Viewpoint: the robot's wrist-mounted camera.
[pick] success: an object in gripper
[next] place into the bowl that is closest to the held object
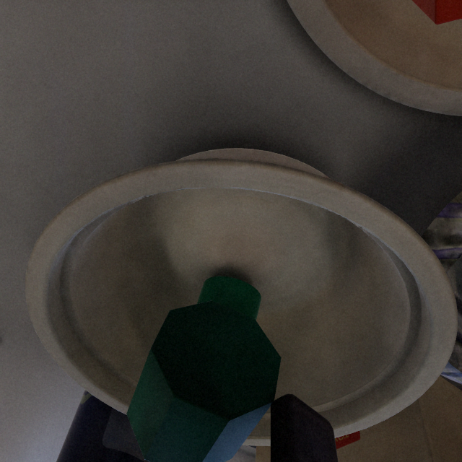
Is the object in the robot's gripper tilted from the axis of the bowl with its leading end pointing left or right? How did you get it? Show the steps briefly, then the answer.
Leading end at [216, 342]
30 mm back along its center line: [192, 415]
If it were straight, that would be at [203, 422]
The difference has a component of 12.6 px left
At about 3.24 px/mm, that's 12.6 / 3.24 = 3.9 mm
Its back end leans asin(3.9 / 30) = 7° that way, so its leading end points right
Answer: Right
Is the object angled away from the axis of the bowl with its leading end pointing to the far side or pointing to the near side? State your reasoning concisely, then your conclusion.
If it were straight, the object would be seen about 54° from end-on
It's seen about 49° from end-on
Its back end leans 54 - 49 = 5° to the near side, so its leading end points to the far side
Answer: Far side
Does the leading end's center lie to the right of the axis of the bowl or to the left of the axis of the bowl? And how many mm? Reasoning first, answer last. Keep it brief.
Leading end at [216, 342], bowl at [231, 344]
Gap along the axis ≈ 3.0 mm
Pushed straight in, it lands at [217, 336]
Its miss has a component of 15.3 px left
Scale that way ≈ 2.69 px/mm
Offset = 15.3 / 2.69 = 5.7 mm
Answer: 5.7 mm left
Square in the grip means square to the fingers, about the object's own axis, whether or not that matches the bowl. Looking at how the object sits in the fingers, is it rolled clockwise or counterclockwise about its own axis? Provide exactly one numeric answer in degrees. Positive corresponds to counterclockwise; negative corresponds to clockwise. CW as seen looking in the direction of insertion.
24
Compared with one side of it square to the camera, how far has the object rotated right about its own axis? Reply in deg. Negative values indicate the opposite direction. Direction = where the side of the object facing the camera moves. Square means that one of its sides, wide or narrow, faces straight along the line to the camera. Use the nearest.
6
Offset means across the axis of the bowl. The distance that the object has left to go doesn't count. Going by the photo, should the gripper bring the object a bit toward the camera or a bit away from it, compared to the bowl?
A bit away from the camera, 3.8 mm.
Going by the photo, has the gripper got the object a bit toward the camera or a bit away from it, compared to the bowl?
A bit toward the camera, 3.8 mm.
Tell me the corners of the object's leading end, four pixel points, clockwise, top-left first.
[207, 298], [259, 320], [223, 381], [178, 362]
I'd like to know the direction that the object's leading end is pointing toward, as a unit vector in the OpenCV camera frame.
[0.22, -0.53, 0.82]
